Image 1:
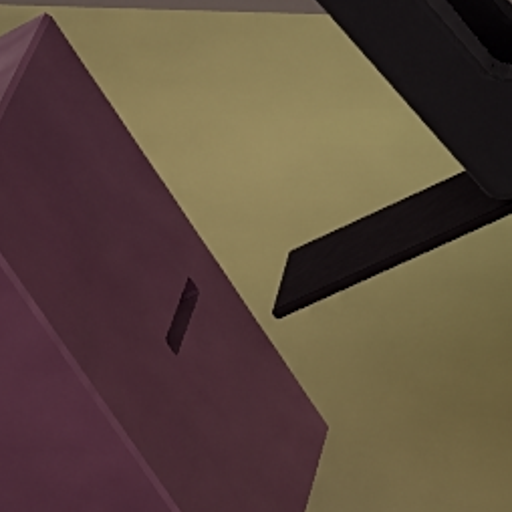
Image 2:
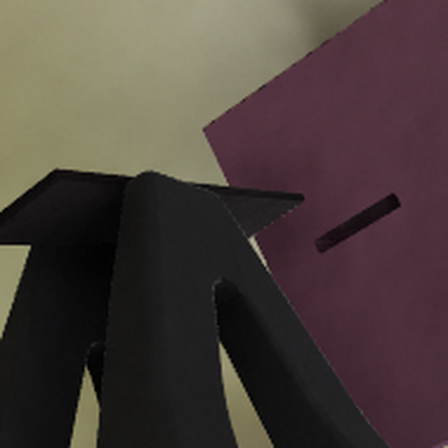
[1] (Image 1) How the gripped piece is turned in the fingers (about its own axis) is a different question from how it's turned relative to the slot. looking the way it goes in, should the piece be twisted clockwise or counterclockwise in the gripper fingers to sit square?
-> clockwise
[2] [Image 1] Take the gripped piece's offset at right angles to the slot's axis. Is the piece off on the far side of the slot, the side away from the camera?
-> Yes
